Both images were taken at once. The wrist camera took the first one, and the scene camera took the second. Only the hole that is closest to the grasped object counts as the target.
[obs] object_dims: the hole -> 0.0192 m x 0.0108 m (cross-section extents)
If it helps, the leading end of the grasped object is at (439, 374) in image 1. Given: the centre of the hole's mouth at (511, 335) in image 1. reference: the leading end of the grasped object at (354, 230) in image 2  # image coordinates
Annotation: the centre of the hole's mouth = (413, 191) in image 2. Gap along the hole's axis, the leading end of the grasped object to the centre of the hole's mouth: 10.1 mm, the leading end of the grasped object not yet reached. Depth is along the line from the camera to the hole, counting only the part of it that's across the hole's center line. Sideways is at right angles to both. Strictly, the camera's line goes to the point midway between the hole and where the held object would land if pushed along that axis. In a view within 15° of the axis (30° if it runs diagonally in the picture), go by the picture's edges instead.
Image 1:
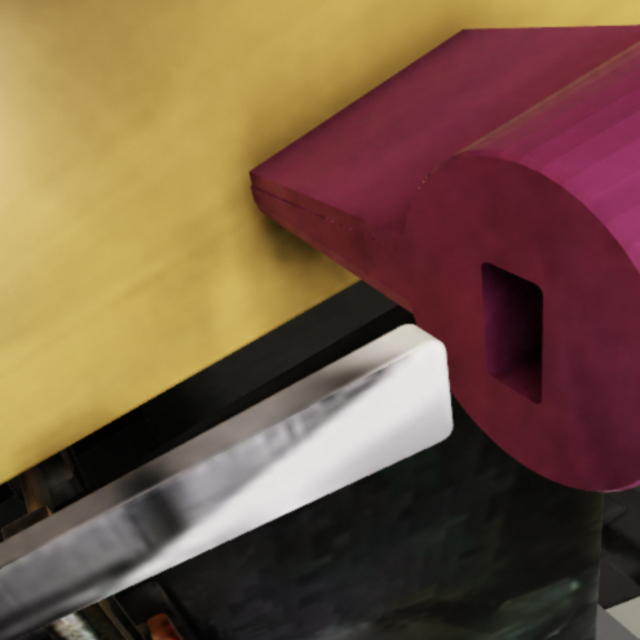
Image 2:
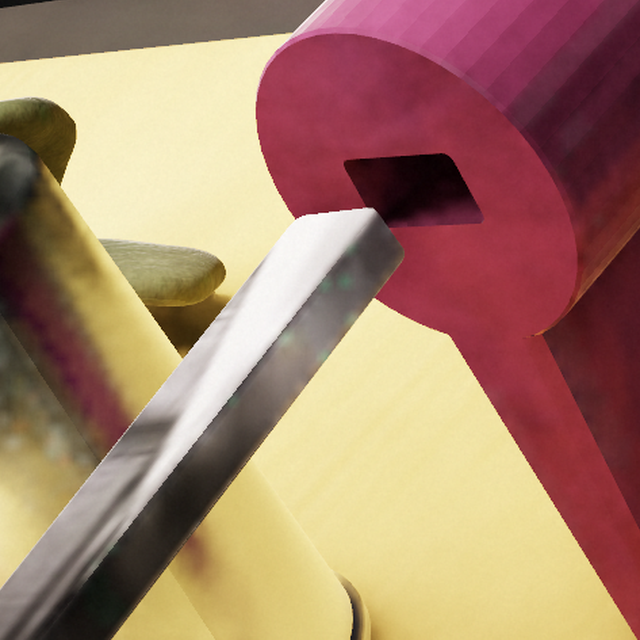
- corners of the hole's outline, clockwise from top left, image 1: (480, 259), (543, 287), (541, 407), (486, 372)
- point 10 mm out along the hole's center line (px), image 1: (433, 375)
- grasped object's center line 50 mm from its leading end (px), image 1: (108, 539)
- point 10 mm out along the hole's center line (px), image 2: (368, 240)
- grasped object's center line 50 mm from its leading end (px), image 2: (133, 511)
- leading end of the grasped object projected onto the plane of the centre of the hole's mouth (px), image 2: (399, 181)
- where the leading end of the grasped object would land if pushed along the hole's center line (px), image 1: (520, 331)
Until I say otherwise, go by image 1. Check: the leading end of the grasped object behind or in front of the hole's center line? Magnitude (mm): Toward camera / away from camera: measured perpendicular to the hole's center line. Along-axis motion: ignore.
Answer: in front, 2.1 mm
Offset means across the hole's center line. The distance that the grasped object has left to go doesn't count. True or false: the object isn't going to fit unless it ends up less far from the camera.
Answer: False
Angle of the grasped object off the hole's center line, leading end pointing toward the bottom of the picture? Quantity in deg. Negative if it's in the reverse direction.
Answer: 1
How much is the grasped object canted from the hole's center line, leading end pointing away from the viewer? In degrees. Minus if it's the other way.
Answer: -3
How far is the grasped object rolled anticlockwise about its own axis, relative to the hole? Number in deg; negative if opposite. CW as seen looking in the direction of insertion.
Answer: 5
